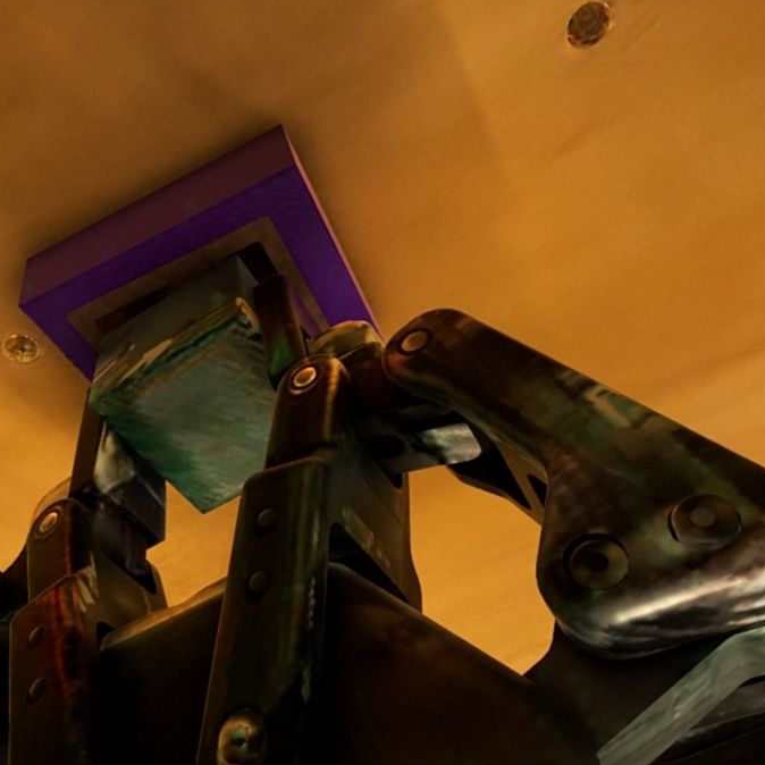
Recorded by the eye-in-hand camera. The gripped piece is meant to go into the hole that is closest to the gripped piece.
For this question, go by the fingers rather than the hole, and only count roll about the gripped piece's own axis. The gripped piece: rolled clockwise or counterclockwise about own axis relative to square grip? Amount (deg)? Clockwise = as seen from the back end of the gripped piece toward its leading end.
Counterclockwise, 0.6°

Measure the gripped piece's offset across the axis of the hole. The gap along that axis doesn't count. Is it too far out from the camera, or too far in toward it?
Too far in toward the camera, 2.2 mm.

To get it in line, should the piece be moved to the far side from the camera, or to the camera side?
To the far side from the camera, 2.2 mm.

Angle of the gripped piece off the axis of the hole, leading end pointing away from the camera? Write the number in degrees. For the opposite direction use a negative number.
7.4

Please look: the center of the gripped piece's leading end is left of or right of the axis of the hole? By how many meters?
Left, 0.0012 m

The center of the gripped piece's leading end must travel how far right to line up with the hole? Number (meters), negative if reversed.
0.0012

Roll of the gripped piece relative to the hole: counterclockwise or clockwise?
Counterclockwise

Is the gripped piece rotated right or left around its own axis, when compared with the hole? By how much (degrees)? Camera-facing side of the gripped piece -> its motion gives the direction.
Left, 5.8°

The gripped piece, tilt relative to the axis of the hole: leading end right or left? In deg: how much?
Right, 2.2°

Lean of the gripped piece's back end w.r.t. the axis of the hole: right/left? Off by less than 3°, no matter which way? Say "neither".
neither
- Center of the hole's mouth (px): x=220, y=347
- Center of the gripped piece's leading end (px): x=216, y=354
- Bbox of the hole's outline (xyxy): [92, 238, 334, 434]
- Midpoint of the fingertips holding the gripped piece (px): x=206, y=356
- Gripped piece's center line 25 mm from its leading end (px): x=220, y=419
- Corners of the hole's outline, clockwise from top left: x=92, y=321, x=258, y=238, x=334, y=371, x=191, y=434
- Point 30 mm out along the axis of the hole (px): x=232, y=435
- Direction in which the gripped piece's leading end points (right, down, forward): [-0.09, -0.58, 0.81]
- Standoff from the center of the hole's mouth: 0.0051 m
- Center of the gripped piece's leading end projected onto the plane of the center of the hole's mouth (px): x=214, y=341
